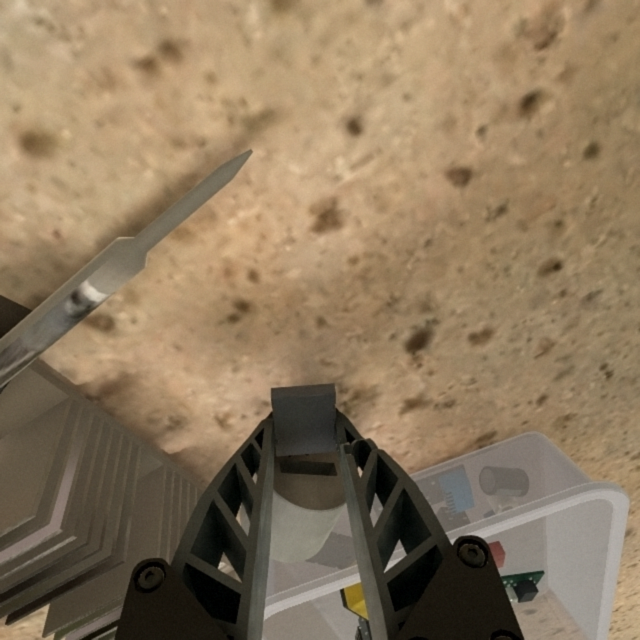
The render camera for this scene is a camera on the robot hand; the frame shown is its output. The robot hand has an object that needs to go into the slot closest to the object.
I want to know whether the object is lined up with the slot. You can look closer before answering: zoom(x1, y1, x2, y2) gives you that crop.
zoom(230, 360, 370, 500)
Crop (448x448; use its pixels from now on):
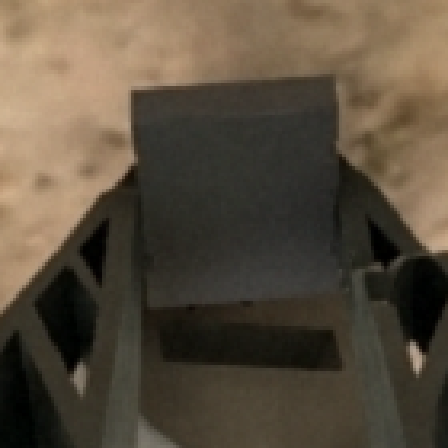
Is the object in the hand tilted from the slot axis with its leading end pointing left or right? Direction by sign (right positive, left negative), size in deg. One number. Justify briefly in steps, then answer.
Leading end at (243, 303)
20 mm back along its center line: (236, 162)
If it were straight, that would be at (306, 166)
The difference has a component of 64.6 px left
At about 10.25 px/mm, that's 64.6 / 10.25 = 6.3 mm
Its tail end leans asin(6.3 / 20) = 18° that way, so its leading end points right
Answer: 18
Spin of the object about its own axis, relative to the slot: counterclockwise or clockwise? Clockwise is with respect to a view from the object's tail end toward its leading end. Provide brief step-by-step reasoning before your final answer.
Across its leading end, its midline runs from (181, 309) to (305, 298)
Matched to the slot, that would run from (181, 314) to (304, 293)
So it's rolled about 6° clockwise
Answer: clockwise
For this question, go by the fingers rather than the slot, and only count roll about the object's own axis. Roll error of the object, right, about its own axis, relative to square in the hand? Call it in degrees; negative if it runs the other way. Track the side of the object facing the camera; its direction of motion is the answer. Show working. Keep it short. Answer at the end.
Across its leading end, its midline runs from (181, 309) to (305, 298)
Square in the fingers, that would run from (181, 308) to (305, 299)
So it's rolled about 1° right
Answer: 1
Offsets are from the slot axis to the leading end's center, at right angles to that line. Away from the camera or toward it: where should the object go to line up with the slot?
Toward it
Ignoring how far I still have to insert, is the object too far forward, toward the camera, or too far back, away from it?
It's too far back.
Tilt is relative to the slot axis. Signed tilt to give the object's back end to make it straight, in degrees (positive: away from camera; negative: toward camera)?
+8°
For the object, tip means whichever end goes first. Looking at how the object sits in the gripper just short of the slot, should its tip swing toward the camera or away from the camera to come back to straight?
Its tip should swing 8° toward the camera.
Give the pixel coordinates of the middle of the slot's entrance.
(251, 344)
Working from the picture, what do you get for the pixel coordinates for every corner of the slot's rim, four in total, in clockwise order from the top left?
(156, 317), (333, 329), (345, 372), (163, 361)
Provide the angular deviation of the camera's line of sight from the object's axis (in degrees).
42°
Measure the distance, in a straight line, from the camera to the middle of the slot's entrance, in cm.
16.9 cm
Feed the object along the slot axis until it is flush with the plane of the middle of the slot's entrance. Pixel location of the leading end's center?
(234, 324)
